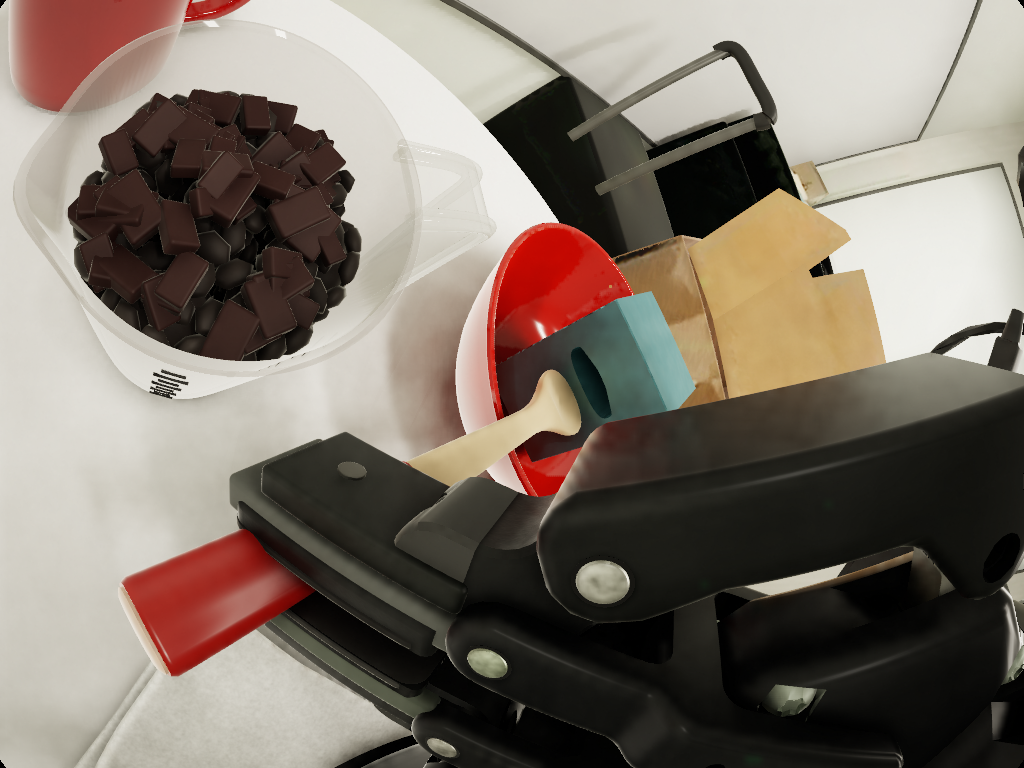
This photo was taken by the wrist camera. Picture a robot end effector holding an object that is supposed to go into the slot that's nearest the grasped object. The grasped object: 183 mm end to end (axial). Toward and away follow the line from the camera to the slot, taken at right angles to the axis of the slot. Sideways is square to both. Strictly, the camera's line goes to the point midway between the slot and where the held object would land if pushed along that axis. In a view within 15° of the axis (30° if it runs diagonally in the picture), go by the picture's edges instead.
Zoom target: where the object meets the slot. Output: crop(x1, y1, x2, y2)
crop(360, 250, 700, 590)
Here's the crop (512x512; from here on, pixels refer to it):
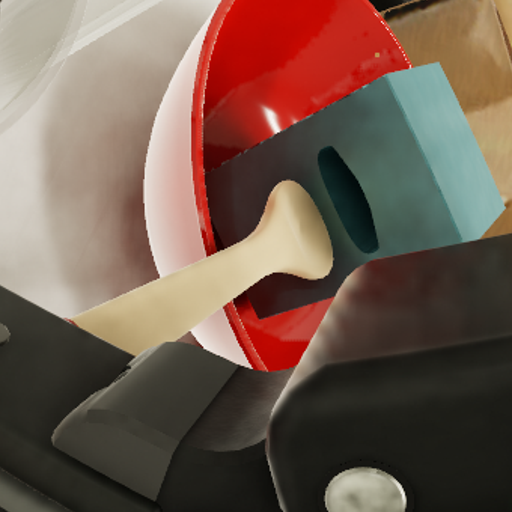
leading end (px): [318, 220]
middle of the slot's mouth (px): [349, 200]

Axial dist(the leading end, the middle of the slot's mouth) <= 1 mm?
yes
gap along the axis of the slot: 0 mm
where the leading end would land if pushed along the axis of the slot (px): [319, 219]

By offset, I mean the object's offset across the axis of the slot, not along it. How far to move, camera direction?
13 mm toward the camera.

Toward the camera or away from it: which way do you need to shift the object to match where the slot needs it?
Toward

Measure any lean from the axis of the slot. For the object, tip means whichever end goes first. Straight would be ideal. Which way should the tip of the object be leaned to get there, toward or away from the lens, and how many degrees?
Toward the lens, 14.2°

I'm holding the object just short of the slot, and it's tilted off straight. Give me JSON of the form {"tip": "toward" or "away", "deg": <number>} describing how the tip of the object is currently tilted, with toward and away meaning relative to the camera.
{"tip": "away", "deg": 14.2}
